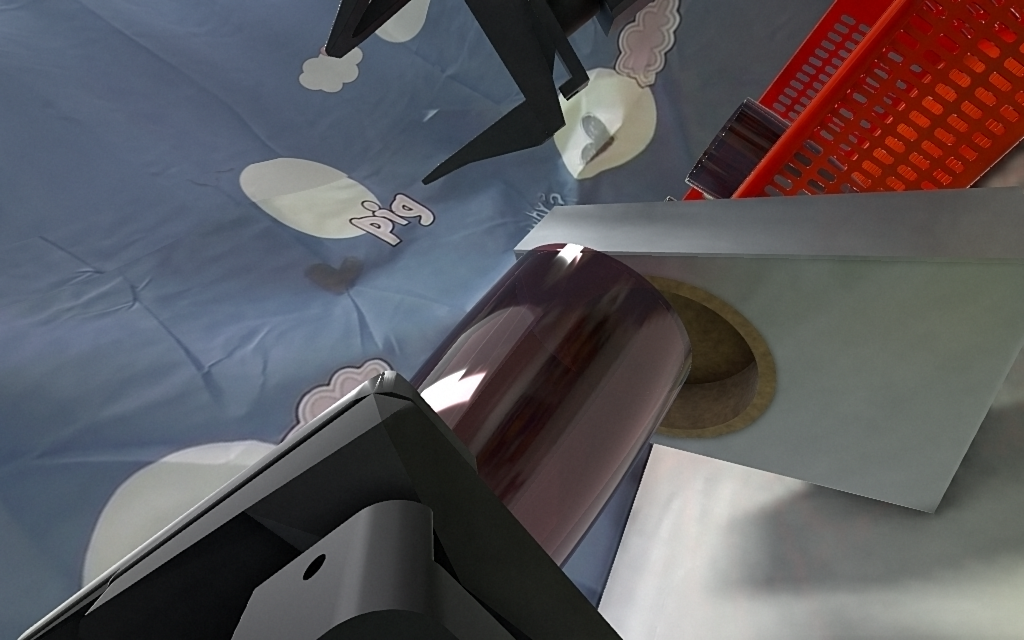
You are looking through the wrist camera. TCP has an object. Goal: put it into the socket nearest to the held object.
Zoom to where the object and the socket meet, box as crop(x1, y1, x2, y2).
crop(390, 130, 860, 600)
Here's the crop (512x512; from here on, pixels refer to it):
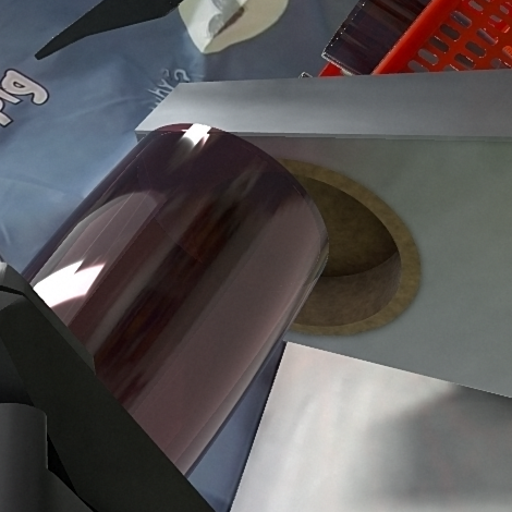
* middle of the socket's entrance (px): (285, 256)
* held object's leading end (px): (219, 214)
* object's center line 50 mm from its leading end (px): (136, 323)
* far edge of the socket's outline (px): (254, 308)
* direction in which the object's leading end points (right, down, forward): [0.59, -0.64, 0.49]
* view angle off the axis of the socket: 46 deg
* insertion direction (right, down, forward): [0.48, -0.60, 0.64]
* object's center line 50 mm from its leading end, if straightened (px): (156, 322)
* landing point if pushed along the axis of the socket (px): (232, 192)
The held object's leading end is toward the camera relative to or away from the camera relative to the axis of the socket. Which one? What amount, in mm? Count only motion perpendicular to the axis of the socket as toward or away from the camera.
toward, 18.3 mm
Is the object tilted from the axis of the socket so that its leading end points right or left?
right
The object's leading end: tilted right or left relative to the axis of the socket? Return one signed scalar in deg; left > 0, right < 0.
-7
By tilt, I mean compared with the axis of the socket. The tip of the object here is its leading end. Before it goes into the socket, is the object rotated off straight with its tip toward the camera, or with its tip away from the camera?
It's rotated with its tip toward the camera.
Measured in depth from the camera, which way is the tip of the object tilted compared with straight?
Toward the camera
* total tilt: 11 deg
